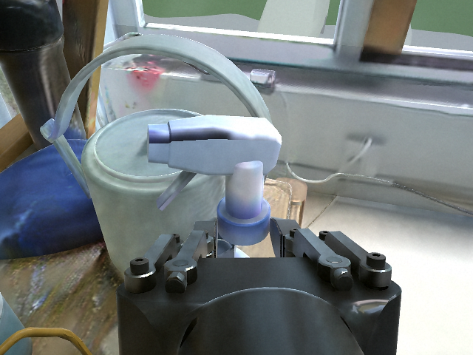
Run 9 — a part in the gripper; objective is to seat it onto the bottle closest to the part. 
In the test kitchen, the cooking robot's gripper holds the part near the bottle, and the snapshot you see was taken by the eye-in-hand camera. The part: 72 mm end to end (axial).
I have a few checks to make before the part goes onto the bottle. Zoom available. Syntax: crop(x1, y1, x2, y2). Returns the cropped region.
crop(130, 120, 330, 320)
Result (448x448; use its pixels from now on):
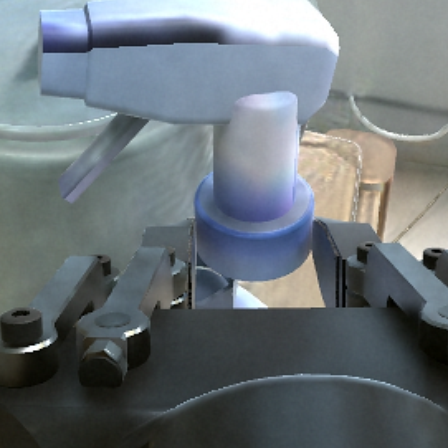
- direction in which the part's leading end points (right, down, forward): [-0.01, 0.82, 0.57]
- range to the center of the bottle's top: 23.8 cm
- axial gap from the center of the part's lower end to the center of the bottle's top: 10 mm
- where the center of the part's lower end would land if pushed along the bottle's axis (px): x=252, y=263
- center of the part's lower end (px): x=253, y=239
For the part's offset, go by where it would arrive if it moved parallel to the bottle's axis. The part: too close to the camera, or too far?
Too far
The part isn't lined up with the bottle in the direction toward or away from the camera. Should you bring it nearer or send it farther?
Nearer
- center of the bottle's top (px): x=191, y=268
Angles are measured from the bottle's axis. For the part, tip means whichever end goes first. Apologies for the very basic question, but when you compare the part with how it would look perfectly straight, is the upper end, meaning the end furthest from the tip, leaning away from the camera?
Yes
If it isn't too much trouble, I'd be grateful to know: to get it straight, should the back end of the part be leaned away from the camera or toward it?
Toward
